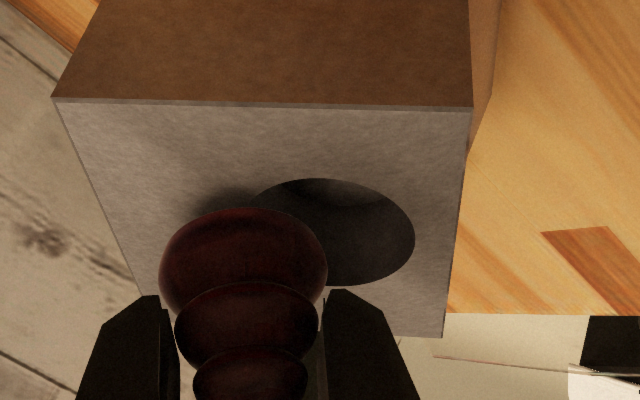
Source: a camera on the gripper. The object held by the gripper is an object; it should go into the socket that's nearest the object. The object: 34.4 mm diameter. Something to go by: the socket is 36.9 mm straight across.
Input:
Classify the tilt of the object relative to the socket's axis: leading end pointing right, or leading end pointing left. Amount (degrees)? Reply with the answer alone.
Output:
13.1 degrees left
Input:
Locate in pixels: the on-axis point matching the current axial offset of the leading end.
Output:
[325, 249]
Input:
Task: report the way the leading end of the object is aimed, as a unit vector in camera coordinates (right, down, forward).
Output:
[-0.12, -0.78, 0.61]
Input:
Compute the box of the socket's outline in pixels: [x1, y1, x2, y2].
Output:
[240, 178, 415, 286]
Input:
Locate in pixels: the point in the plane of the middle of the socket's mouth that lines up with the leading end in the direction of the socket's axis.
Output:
[244, 233]
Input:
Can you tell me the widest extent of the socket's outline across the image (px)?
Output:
176
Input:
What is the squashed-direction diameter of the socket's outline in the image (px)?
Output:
106
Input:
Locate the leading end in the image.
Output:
[241, 246]
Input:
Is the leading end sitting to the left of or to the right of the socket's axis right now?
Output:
Left
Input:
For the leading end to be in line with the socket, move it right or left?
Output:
Right
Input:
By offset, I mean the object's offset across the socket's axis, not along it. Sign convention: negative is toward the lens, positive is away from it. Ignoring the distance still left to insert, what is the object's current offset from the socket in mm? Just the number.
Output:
3.7
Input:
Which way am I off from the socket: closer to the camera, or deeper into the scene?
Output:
Deeper into the scene.
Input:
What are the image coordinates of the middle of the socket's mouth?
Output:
[327, 237]
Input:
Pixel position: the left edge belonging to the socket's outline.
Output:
[240, 222]
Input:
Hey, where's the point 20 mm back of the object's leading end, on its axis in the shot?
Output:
[247, 330]
